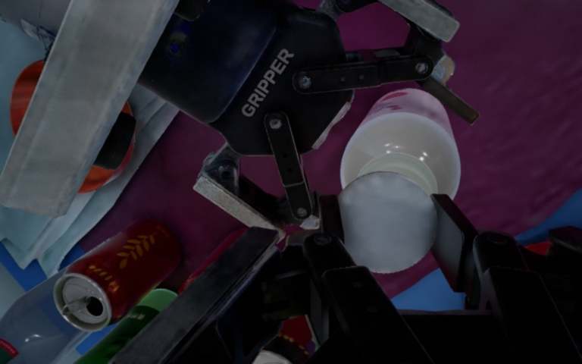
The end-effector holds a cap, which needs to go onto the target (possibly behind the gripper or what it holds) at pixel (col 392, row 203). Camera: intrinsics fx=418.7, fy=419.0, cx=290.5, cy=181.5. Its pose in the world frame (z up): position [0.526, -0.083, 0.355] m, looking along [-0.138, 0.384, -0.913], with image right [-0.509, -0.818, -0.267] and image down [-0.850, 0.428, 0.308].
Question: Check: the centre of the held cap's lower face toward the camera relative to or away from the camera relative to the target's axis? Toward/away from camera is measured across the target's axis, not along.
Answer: toward
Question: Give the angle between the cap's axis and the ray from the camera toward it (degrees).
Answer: 19°
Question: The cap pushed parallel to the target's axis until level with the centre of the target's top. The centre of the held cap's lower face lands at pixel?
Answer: [385, 197]
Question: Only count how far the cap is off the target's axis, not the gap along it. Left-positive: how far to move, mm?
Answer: -3.9 mm
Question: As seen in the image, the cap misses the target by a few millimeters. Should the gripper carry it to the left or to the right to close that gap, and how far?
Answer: To the right, 3.9 mm
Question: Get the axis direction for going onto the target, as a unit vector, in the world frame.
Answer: [0.00, 0.00, -1.00]
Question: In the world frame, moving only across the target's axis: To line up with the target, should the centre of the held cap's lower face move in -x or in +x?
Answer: -x
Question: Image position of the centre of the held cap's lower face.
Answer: [381, 217]
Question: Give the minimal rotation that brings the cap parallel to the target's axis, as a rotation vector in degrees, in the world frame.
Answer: [-13, 1, 0]
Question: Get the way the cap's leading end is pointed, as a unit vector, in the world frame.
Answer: [0.02, 0.23, -0.97]
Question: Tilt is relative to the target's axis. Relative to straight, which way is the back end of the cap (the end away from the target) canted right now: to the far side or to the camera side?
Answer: Camera side
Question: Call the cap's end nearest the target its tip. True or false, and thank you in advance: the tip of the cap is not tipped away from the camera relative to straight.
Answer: False
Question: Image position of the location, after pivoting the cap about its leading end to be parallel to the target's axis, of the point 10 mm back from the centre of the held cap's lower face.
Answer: [379, 227]
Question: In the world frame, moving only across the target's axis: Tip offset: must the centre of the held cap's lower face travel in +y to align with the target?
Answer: no
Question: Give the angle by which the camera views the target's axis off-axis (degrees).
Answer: 21°
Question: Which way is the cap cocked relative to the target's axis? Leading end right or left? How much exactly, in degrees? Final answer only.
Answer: left, 11°
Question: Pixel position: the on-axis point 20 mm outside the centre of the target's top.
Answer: [390, 221]
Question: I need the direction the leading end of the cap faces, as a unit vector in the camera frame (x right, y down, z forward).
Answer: [0.06, -0.21, 0.97]
